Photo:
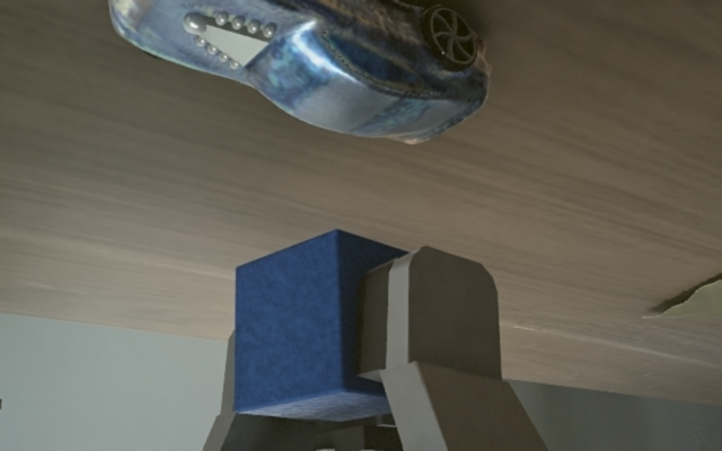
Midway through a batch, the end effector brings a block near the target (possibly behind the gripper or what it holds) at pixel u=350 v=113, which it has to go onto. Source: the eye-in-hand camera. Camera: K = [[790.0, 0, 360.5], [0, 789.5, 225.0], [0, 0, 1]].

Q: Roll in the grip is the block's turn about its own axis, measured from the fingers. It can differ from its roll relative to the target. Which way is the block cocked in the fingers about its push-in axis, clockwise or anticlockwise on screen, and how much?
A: clockwise, 9°
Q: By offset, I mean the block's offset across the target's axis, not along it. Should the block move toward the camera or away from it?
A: away
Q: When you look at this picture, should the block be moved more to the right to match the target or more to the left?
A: right
